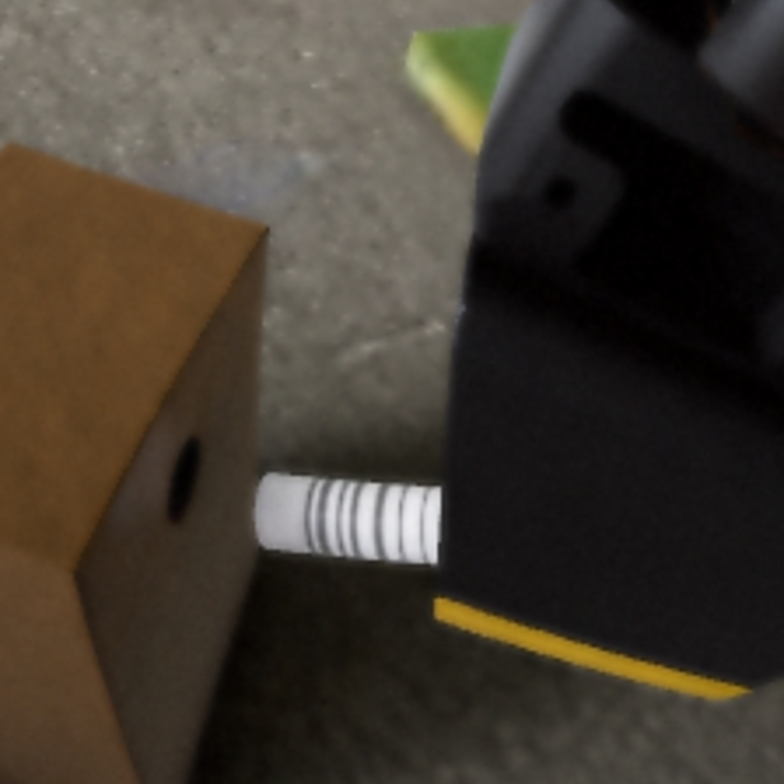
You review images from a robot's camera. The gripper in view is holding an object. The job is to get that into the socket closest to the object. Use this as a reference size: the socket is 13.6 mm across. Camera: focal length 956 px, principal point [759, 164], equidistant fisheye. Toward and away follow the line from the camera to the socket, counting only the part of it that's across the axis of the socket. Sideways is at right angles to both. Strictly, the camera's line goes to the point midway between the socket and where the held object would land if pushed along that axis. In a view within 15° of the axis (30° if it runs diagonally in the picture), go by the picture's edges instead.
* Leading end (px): [268, 510]
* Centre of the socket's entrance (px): [184, 480]
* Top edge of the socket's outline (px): [195, 434]
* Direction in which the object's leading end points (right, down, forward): [-0.99, -0.04, -0.15]
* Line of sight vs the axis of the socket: 75.0 deg
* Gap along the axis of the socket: 13.0 mm
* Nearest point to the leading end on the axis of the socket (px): [268, 507]
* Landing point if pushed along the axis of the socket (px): [184, 484]
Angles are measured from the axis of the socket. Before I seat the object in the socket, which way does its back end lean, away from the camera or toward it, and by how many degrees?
Toward the camera, by 10.5 degrees.
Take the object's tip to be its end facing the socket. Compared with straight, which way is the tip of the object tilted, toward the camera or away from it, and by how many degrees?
Away from the camera, 10.5°
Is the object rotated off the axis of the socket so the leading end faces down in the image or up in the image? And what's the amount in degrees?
9.7 deg down
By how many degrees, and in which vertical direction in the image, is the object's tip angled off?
9.7° down
